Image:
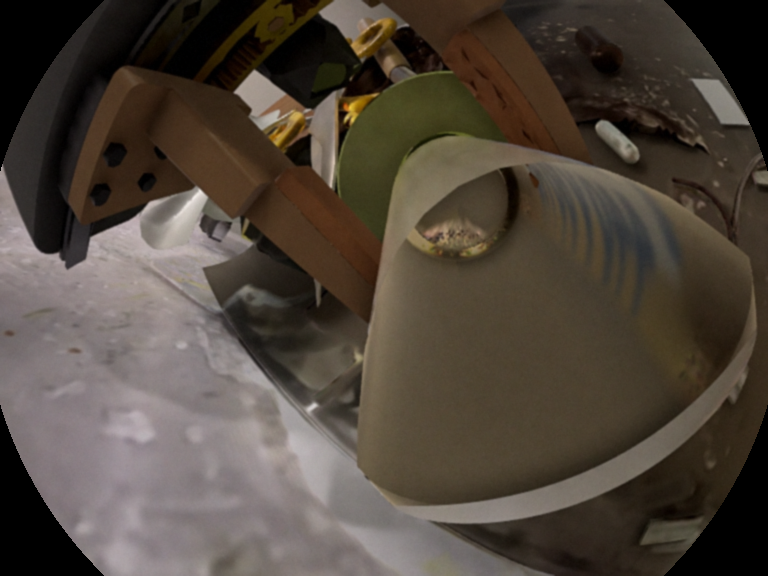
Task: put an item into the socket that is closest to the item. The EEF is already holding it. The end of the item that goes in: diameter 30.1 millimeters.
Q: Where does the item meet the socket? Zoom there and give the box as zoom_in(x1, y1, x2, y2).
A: zoom_in(360, 100, 640, 380)
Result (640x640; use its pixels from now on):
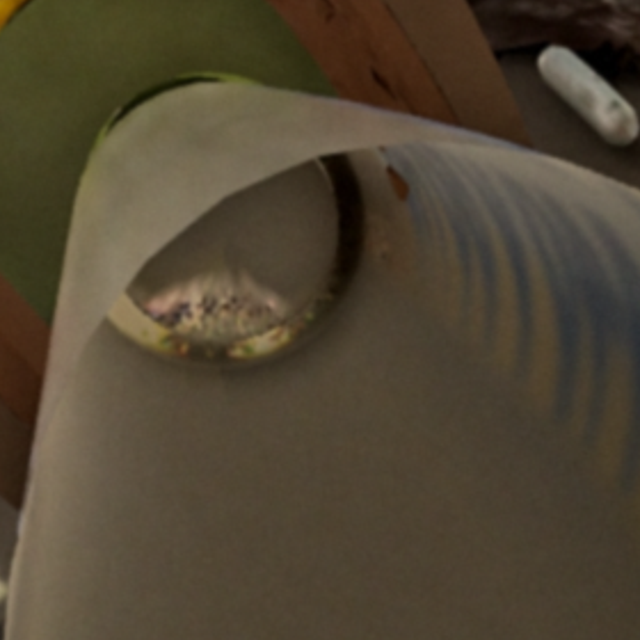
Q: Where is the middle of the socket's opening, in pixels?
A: [211, 198]
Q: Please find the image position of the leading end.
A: [222, 228]
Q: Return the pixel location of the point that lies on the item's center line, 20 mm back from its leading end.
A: [264, 300]
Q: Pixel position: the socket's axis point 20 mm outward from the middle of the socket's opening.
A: [230, 235]
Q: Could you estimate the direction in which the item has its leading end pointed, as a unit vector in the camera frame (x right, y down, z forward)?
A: [0.09, -0.54, 0.84]
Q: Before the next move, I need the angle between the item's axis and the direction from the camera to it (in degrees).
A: 17°
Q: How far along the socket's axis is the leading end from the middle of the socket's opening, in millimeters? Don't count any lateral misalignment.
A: Unclear from nearly end-on: probably 8 to 19 mm. A look from the side would help.
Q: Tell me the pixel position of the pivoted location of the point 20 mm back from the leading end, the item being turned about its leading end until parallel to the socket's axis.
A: [251, 290]
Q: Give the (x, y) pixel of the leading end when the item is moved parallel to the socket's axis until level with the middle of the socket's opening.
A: [208, 200]
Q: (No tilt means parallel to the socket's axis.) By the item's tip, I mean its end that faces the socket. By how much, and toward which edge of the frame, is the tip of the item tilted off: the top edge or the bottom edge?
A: 2° toward the top edge
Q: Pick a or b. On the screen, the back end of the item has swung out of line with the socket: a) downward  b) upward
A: a
